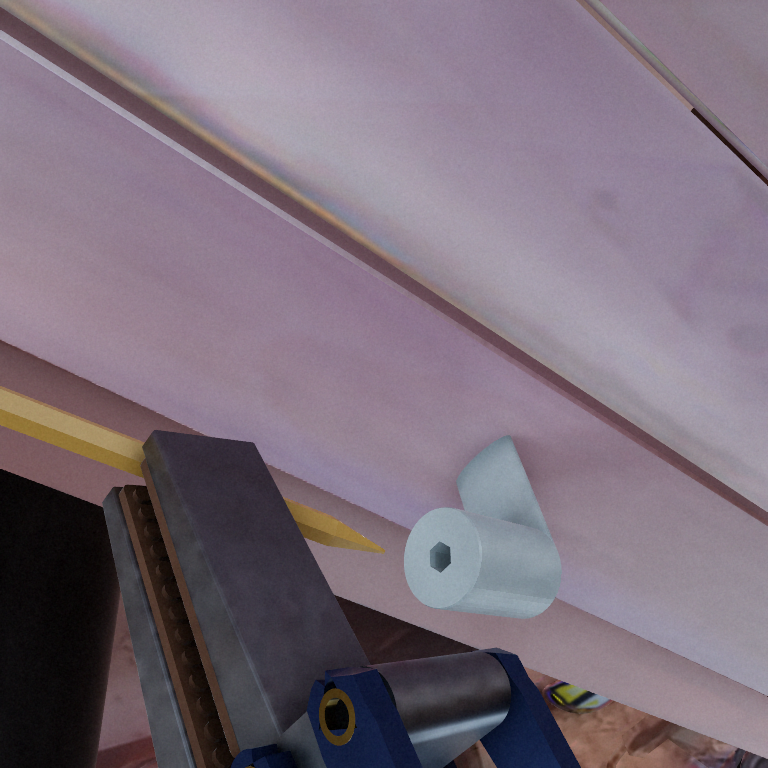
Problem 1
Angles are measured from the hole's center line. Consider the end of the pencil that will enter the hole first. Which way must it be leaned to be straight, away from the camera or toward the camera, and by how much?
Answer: Away from the camera, 13°

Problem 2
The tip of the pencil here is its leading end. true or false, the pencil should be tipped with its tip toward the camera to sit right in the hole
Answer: false

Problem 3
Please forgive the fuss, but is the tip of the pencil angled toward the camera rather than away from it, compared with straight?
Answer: Yes

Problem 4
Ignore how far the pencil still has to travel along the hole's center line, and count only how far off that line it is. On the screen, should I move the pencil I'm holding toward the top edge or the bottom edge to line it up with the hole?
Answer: top

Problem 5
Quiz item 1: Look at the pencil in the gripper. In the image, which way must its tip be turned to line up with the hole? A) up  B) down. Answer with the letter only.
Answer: A

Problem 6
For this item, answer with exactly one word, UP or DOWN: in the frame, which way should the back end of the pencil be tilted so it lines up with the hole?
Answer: DOWN

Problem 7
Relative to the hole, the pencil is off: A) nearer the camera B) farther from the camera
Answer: A
